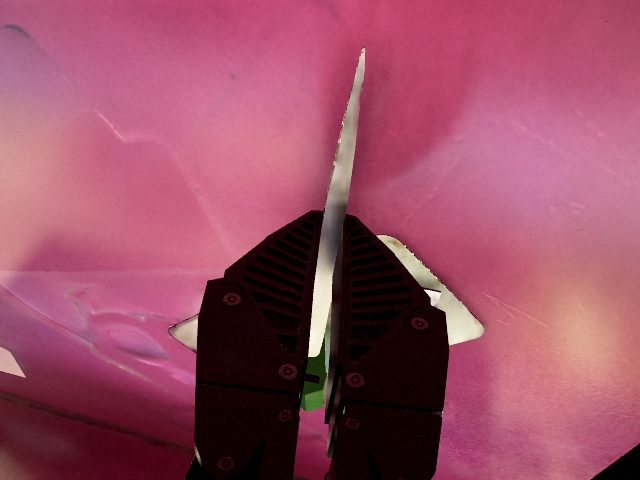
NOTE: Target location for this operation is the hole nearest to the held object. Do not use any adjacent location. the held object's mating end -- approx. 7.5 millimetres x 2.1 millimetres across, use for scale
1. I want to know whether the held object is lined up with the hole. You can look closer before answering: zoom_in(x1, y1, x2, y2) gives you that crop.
zoom_in(250, 290, 360, 400)
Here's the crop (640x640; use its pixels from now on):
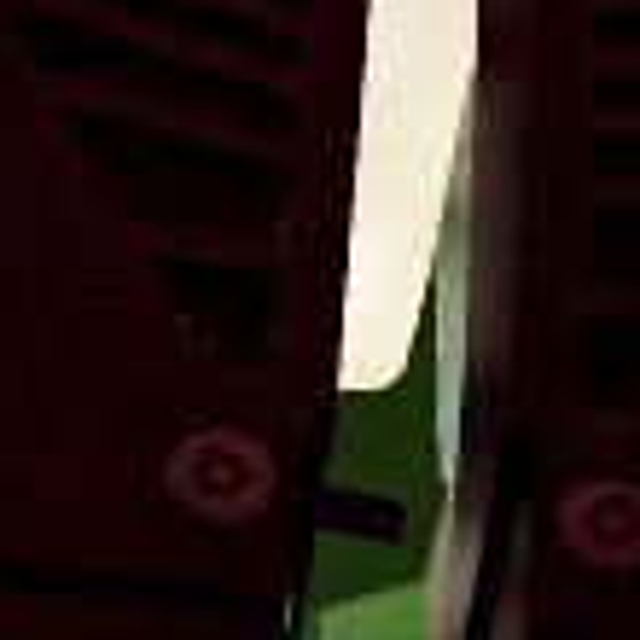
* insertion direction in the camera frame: [0.02, 0.68, 0.74]

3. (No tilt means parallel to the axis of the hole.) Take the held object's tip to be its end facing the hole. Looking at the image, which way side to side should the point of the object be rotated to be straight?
Right

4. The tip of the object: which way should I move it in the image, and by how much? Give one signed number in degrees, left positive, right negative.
-8.1°
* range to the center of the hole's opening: 25.2 cm
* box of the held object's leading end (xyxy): [309, 366, 391, 391]
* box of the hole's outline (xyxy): [283, 479, 408, 544]
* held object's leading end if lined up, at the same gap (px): (338, 406)

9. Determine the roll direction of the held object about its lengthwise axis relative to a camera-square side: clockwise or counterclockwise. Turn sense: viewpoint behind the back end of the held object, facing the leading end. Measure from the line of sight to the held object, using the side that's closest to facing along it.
counterclockwise
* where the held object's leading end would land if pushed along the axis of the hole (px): (356, 485)
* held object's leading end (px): (349, 378)

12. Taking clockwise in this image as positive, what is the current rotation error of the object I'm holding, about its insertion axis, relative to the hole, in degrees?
-15.4°

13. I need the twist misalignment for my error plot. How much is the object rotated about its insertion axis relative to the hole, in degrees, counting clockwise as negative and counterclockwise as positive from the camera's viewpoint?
15.4°
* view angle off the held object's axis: 35.4°
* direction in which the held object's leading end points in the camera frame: [-0.12, 0.73, 0.68]
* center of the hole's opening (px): (345, 511)
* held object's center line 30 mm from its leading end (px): (396, 120)

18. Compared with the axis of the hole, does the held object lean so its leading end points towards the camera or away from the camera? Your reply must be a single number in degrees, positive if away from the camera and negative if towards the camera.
-4.0

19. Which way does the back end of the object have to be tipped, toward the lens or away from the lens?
Toward the lens

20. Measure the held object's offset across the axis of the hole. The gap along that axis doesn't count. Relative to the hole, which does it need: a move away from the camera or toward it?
toward

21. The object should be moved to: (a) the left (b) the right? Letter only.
a

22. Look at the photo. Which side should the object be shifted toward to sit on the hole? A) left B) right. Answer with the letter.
A
